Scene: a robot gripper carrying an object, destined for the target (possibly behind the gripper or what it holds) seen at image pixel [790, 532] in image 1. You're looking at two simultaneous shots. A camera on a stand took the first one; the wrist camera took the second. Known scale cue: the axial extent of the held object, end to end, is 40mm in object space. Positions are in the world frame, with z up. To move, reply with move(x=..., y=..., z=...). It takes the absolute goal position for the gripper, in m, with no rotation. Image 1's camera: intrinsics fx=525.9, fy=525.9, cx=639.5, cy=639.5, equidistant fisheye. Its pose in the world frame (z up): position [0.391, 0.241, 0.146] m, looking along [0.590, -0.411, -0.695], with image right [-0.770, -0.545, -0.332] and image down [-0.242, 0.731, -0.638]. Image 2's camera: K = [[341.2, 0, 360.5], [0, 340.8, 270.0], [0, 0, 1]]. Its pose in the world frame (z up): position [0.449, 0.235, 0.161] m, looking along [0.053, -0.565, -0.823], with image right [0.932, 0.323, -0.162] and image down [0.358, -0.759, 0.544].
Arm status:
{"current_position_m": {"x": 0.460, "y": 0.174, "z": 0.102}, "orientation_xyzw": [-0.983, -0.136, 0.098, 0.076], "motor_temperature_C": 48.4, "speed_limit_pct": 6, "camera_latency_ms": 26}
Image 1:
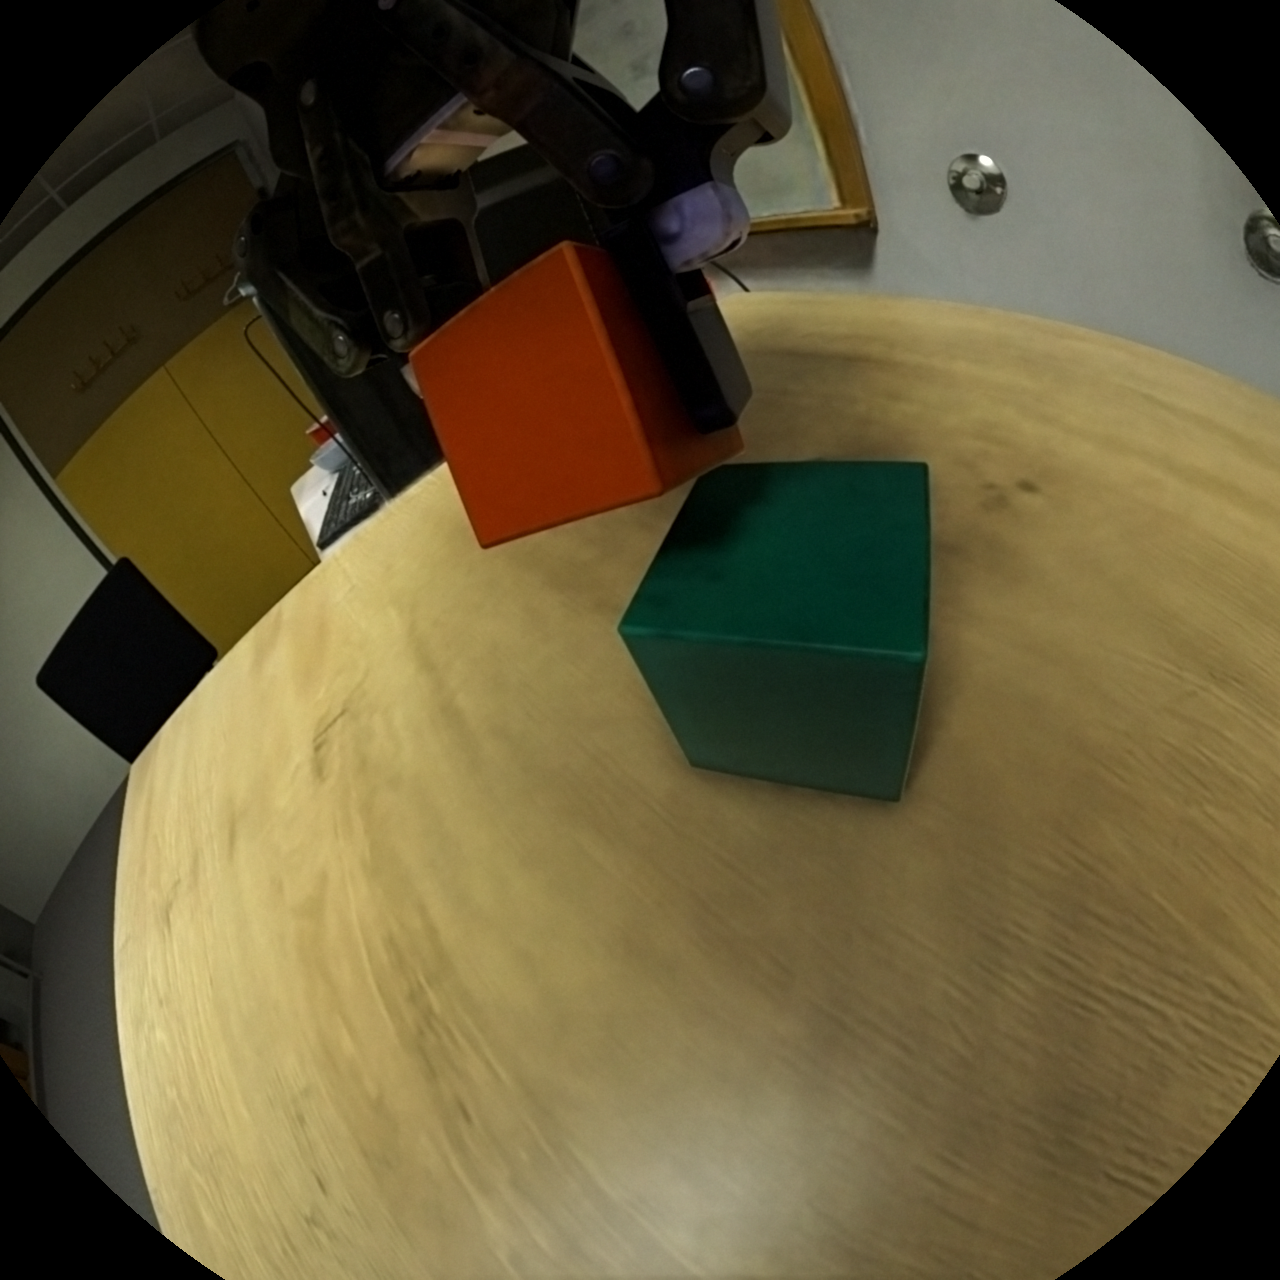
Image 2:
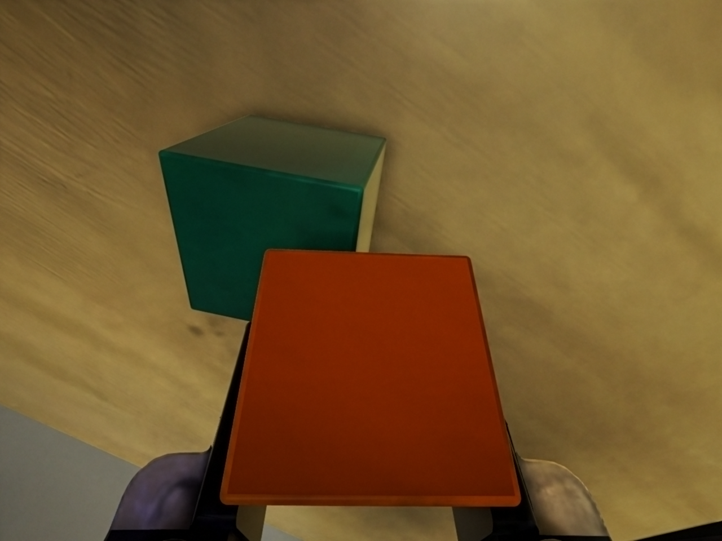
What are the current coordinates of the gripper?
{"x": 0.460, "y": 0.174, "z": 0.102}
